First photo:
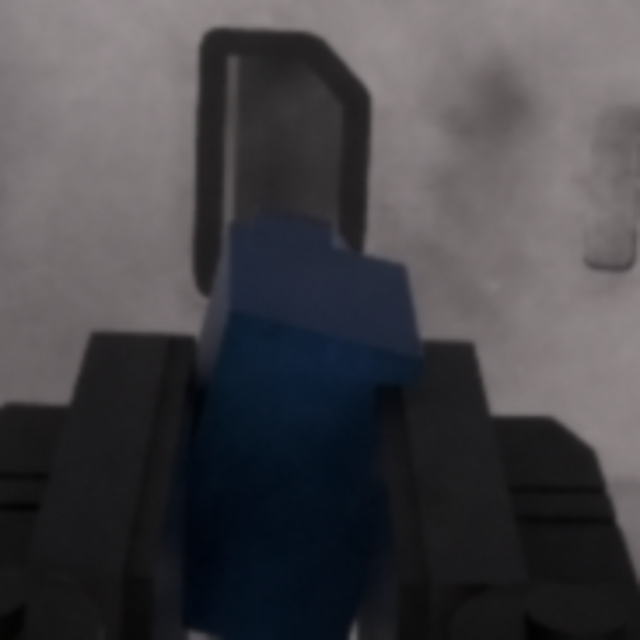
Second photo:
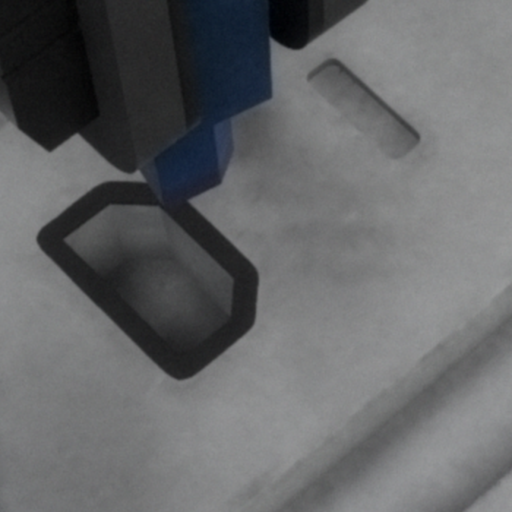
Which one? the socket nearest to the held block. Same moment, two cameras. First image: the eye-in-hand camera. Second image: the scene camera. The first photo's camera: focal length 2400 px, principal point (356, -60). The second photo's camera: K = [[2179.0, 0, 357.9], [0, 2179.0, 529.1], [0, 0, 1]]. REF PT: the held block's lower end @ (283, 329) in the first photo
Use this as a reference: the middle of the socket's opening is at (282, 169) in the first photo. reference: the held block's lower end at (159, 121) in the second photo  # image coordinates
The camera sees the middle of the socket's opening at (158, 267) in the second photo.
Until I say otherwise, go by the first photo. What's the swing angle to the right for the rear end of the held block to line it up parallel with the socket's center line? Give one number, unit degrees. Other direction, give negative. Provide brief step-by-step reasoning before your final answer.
Leading end at (283, 329)
20 mm back along its center line: (281, 440)
If it were straight, that would be at (260, 441)
The difference has a component of 20.2 px to the right
At about 15.55 px/mm, that's 20.2 / 15.55 = 1.3 mm
Its rear end leans asin(1.3 / 20) = 4° that way, so its leading end points to the left
So: -4
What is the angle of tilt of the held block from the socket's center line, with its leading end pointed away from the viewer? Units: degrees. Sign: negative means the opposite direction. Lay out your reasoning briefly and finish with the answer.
If it were straight, the held block would be seen about 21° from end-on
It's seen about 21° from end-on
Its rear end leans 21 - 21 = 0°
So: 0
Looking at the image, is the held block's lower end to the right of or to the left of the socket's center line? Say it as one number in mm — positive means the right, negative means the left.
2.8
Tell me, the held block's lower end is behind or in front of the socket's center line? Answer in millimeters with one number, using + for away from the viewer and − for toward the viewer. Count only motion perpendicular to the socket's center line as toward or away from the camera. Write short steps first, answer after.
The first photo: leading end at (283, 329), socket at (282, 169)
The second photo: leading end at (159, 121), socket at (158, 267)
Let g be the gap along the axis, d the offset away from the first photo's camera, and s the offset to the right in the first photo
s ≈ 2.8 mm
In the first photo it looks 11.2 mm out along the axis: 0.3 g + 0.95 d - 0.02 s = 11.2
In the second photo it looks 12.4 mm out along the axis: 0.52 g - 0.82 d + 0.25 s = 12.4
Solving: g = 27.5 mm, d = 3.2 mm
So: 3.2
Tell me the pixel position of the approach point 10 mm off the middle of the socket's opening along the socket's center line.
(272, 206)
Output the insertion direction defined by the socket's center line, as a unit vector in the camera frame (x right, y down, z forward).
[0.04, -0.20, 0.98]
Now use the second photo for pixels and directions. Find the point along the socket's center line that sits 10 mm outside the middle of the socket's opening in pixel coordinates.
(143, 215)
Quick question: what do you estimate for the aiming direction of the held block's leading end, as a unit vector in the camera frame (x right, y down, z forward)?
[0.01, 0.44, 0.90]
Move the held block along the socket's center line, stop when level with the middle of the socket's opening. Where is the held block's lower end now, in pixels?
(197, 276)
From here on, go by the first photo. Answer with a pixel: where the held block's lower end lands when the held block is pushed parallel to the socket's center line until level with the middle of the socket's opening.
(307, 210)
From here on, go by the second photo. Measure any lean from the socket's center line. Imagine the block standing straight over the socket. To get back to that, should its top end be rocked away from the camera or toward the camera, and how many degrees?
Toward the camera, 2 degrees.
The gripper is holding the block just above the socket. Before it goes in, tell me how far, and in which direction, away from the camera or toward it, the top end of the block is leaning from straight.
2 degrees, away from the camera
